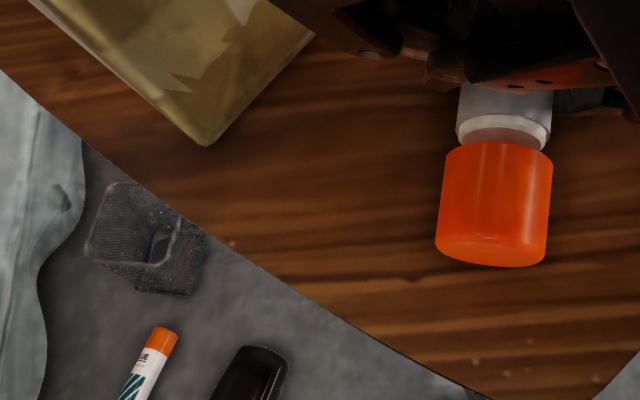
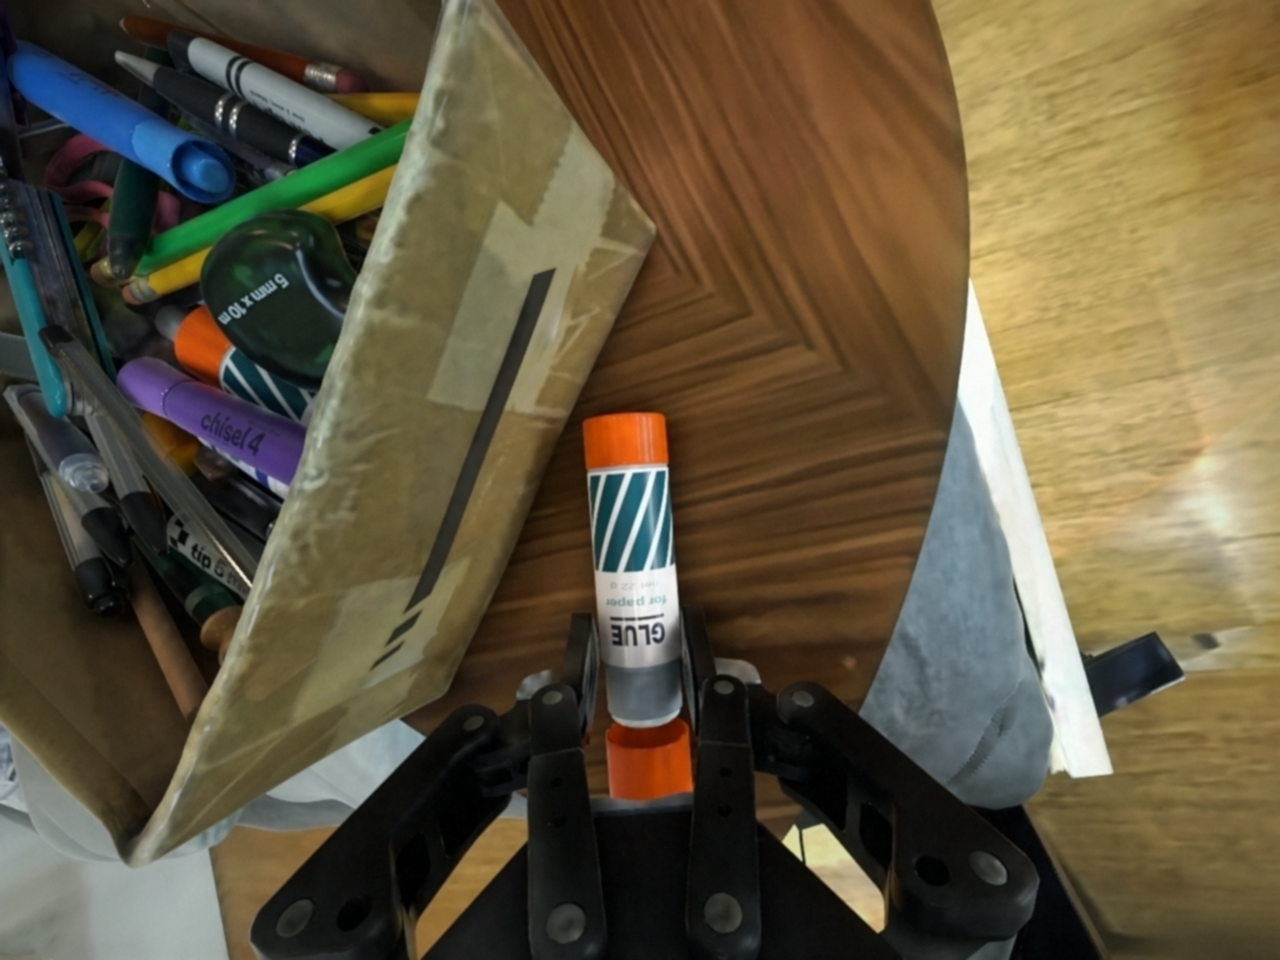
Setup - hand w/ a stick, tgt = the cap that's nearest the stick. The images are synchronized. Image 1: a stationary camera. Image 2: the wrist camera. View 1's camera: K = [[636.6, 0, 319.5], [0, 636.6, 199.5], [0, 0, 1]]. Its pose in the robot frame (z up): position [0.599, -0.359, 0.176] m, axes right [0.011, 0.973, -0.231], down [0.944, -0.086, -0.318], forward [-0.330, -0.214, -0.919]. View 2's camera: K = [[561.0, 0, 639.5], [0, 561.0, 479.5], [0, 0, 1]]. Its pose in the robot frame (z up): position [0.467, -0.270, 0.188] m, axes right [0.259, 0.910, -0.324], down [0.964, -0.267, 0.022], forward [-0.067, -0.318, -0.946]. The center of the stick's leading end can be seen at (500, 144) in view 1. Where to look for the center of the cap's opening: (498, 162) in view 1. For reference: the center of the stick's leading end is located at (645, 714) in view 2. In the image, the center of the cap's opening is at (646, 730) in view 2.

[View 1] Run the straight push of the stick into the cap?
Yes. It's lined up and straight, so push it straight in.
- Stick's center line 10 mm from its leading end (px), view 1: (503, 111)
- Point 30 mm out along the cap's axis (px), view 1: (509, 62)
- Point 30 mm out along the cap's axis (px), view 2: (639, 639)
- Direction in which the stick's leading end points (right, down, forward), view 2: [0.08, 1.00, -0.01]
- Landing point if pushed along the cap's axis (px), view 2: (647, 730)
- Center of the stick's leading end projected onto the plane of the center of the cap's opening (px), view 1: (498, 162)
